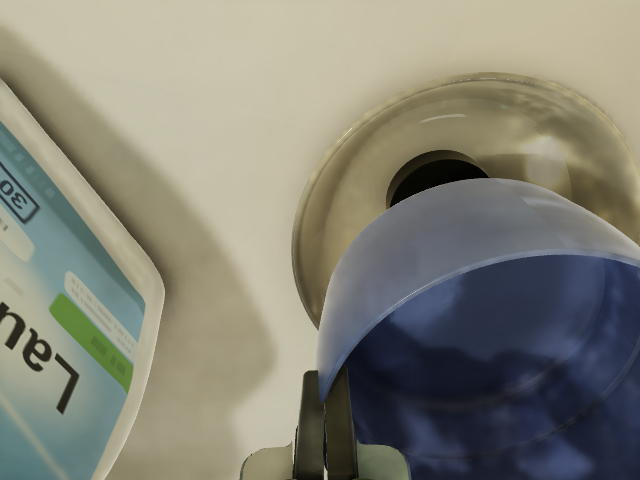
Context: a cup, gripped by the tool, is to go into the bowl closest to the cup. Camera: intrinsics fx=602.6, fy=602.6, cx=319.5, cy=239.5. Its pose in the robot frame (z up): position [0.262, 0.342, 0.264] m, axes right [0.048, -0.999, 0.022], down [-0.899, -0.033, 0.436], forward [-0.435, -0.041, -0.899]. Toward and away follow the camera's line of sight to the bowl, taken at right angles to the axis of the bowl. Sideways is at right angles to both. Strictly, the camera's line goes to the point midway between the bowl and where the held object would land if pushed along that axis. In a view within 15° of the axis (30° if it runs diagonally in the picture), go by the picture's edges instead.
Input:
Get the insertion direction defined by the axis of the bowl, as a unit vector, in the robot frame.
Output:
[0.00, 0.00, -1.00]
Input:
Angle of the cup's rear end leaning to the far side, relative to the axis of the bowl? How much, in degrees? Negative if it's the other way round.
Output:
6
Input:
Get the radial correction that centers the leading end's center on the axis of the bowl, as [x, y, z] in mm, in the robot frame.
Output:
[0.1, -11.3, 0.0]
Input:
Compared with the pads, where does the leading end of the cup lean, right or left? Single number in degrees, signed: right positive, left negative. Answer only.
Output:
-3
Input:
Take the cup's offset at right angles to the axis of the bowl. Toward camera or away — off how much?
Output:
5.8 mm toward the camera.
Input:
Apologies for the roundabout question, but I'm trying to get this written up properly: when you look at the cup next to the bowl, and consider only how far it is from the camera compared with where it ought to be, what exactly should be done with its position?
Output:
Move it farther from the camera
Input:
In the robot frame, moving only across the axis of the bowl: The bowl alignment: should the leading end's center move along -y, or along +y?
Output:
-y
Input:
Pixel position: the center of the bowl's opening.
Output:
(468, 251)
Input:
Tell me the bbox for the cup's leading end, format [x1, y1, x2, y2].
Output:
[326, 176, 601, 401]
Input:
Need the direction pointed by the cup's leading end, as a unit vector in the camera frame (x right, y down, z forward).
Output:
[-0.07, -0.51, 0.85]
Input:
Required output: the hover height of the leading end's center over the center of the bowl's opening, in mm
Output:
38.6
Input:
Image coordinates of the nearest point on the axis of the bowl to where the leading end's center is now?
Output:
(496, 302)
